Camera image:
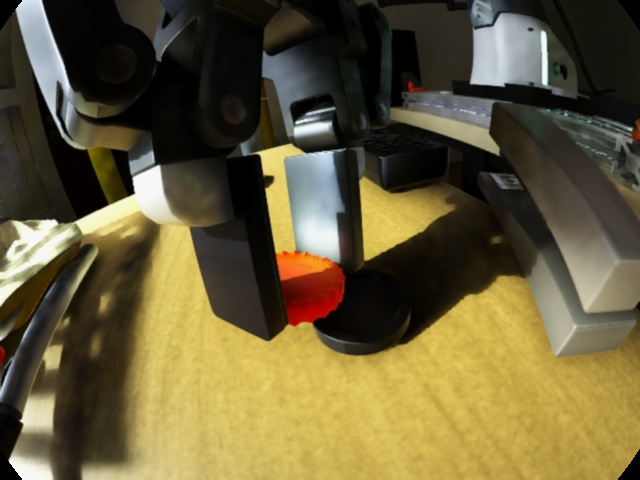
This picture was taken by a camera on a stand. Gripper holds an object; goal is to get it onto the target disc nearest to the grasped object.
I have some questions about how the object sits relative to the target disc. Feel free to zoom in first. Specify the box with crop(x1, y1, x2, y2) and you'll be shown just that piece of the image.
crop(140, 130, 490, 480)
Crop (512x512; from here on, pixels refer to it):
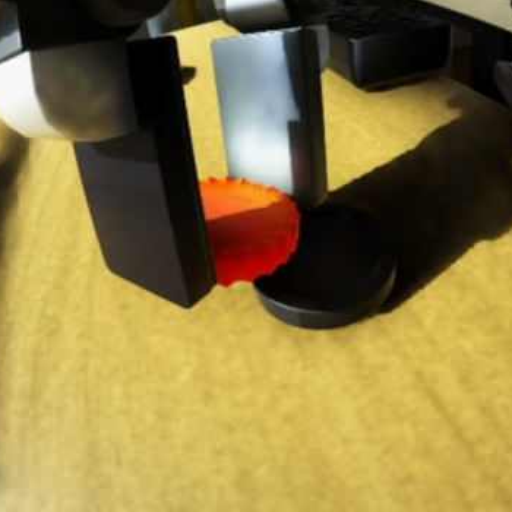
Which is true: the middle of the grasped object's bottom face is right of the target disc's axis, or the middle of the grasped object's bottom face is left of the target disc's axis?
Left
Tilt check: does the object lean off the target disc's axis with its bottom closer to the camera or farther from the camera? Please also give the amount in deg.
Closer, 9°
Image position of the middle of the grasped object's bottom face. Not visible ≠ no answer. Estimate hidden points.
[217, 237]
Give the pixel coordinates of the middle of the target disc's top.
[321, 250]
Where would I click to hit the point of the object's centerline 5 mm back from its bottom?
[215, 216]
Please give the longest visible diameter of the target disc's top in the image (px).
151 px
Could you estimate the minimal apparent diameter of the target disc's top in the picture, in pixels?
108 px
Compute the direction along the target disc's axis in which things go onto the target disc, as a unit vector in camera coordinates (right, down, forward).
[0.16, 0.83, 0.53]
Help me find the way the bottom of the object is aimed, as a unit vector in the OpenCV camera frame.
[0.01, 0.93, 0.38]
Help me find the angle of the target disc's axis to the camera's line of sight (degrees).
44°
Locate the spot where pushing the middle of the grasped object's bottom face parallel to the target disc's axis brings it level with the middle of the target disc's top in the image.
[227, 265]
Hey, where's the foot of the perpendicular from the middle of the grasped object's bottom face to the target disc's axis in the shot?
[318, 220]
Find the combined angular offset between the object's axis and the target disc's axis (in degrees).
13°
